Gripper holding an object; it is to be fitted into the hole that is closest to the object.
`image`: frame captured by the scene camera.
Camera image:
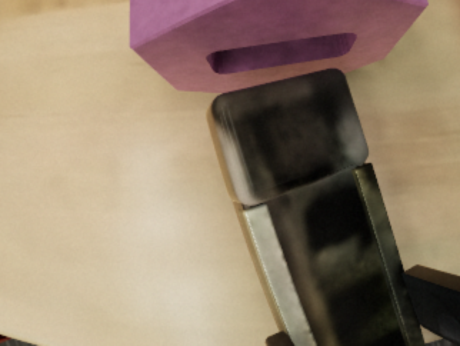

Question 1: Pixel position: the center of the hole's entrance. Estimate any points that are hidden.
(282, 54)
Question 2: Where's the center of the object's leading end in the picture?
(273, 83)
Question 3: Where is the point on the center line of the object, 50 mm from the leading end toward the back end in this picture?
(326, 252)
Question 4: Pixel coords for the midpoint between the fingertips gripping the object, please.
(354, 328)
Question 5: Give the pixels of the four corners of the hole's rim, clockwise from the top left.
(202, 53), (360, 30), (347, 55), (216, 75)
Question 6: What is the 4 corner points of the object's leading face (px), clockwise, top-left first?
(214, 90), (342, 63), (318, 78), (204, 103)
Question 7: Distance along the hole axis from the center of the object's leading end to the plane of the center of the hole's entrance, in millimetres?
9.4 mm
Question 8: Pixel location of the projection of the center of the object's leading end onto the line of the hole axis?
(287, 84)
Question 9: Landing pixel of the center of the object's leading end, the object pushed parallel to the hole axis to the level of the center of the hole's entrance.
(268, 52)
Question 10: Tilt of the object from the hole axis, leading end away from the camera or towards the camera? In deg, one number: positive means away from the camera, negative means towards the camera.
-5
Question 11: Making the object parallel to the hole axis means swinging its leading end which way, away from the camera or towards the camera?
away
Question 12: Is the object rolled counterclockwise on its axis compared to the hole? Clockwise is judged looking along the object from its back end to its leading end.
no
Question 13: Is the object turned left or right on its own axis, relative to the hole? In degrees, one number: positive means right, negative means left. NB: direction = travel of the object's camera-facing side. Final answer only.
+20
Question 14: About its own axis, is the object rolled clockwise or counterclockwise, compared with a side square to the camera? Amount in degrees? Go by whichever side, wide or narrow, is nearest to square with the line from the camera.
clockwise, 22 deg
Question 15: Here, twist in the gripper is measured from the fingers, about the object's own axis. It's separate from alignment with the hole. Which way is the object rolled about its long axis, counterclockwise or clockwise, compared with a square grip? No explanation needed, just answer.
clockwise
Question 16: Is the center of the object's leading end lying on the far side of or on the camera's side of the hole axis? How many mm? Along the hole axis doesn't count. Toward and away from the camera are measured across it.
camera's side, 4.0 mm
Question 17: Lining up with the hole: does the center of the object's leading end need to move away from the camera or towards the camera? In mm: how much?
away, 4.0 mm
